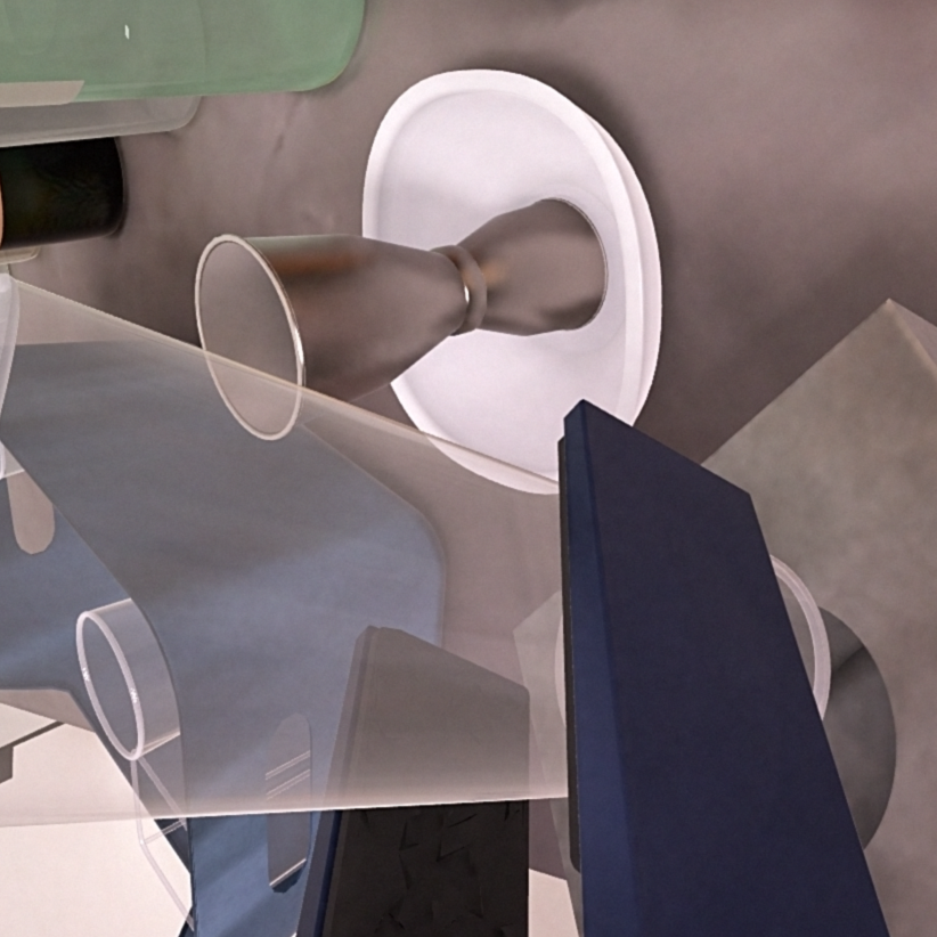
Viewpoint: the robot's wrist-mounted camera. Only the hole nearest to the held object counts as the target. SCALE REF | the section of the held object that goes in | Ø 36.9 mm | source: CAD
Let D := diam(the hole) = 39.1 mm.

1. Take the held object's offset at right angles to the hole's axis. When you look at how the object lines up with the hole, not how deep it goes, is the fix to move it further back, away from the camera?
No
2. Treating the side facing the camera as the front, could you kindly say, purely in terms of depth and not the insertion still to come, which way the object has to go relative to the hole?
Toward the front
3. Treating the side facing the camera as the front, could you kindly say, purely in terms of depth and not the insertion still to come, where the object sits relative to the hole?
Behind it
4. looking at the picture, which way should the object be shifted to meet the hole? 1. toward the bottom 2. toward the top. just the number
1
